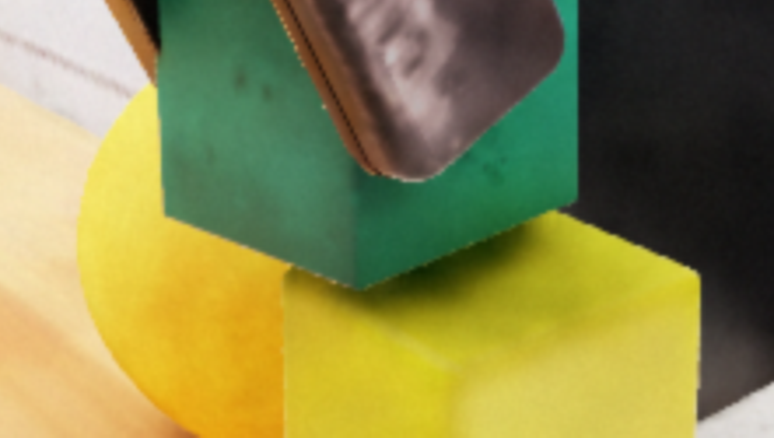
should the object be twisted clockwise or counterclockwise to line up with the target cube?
clockwise

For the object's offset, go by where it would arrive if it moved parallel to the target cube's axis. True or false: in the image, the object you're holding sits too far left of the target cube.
True

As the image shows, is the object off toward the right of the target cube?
No

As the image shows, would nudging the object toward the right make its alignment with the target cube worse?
No

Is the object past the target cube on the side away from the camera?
Yes

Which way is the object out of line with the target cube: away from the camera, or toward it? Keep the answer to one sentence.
It is out of line away from the camera.
